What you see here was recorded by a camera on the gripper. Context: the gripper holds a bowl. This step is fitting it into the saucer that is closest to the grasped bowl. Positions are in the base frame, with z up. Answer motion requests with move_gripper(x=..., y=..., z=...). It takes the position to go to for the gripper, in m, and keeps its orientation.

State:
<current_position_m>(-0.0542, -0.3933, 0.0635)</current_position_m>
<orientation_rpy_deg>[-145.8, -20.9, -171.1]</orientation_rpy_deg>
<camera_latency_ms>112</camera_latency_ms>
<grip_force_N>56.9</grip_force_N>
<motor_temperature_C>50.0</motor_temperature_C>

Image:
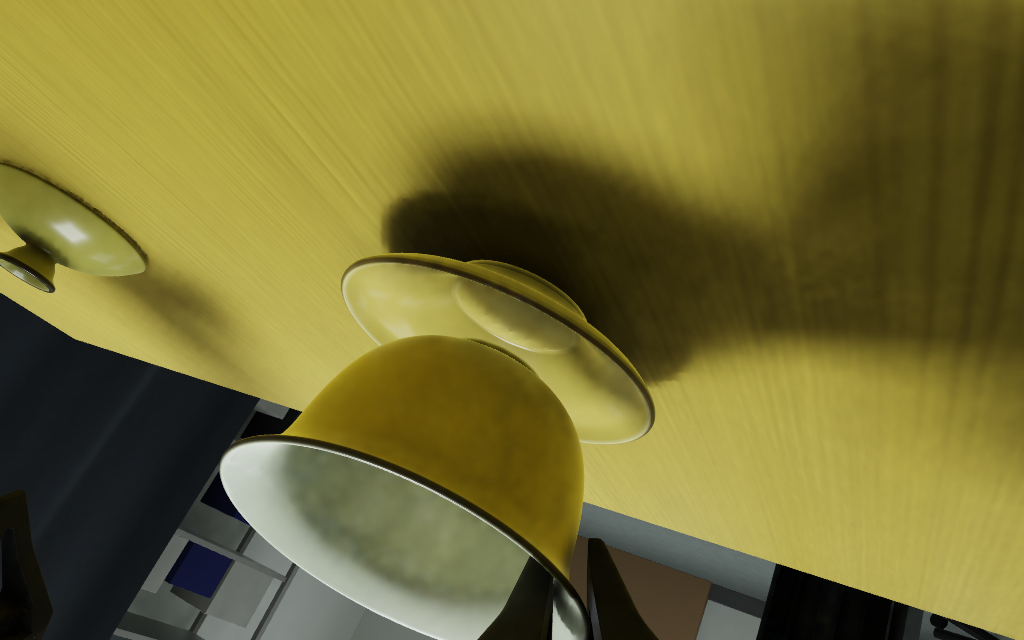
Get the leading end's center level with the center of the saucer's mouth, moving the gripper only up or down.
move_gripper(x=-0.0542, y=-0.3933, z=0.0579)

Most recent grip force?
56.9 N

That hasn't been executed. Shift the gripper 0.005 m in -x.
move_gripper(x=-0.0592, y=-0.3933, z=0.0635)
